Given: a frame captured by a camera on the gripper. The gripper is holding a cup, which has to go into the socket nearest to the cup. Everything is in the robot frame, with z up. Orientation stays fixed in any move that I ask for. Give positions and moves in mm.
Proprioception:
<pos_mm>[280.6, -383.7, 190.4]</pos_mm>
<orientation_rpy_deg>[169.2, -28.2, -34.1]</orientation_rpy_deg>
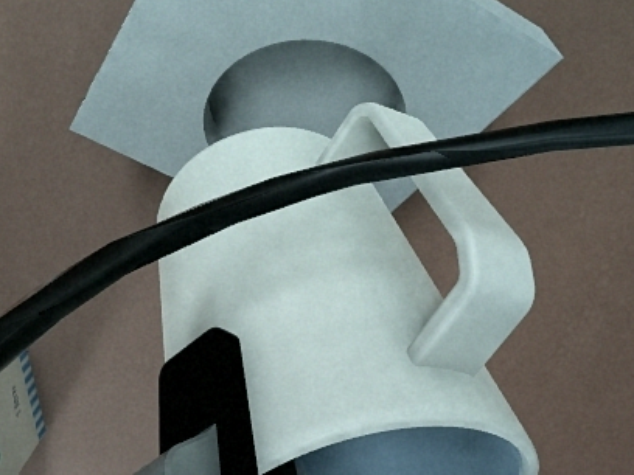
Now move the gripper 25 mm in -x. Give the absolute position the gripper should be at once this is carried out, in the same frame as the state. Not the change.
[255.6, -383.7, 190.4]
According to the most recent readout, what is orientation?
[169.2, -28.2, -34.1]
